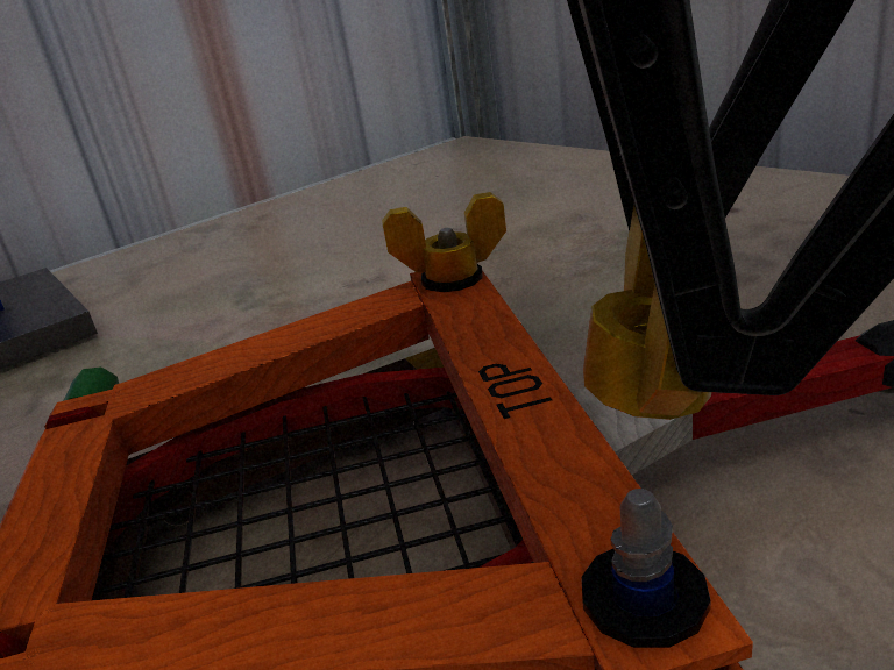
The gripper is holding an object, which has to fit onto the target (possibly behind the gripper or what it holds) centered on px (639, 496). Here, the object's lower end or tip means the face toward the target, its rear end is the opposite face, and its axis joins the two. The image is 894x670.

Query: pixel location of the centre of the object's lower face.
(644, 385)
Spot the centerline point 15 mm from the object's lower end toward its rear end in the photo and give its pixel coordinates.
(658, 311)
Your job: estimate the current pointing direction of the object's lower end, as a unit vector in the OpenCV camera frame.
[-0.03, 0.87, 0.48]
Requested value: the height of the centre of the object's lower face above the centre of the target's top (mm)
26.3 mm
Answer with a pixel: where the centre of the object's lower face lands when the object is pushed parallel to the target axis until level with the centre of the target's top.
(648, 499)
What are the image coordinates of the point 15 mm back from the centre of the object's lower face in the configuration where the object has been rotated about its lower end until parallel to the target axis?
(642, 310)
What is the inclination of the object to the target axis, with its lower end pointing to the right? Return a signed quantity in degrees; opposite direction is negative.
-10.2
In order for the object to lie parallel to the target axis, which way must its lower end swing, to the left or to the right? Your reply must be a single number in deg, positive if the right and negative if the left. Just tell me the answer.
10.2
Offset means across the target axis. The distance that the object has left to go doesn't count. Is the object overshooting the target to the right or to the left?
right
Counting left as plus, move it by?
1.6 mm
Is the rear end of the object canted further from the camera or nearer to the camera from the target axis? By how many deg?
nearer, 0.2 degrees
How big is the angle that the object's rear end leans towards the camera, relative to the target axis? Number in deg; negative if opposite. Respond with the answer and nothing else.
0.2
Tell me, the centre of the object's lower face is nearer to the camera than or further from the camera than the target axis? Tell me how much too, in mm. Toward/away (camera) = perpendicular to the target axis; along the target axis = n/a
nearer, 0.9 mm
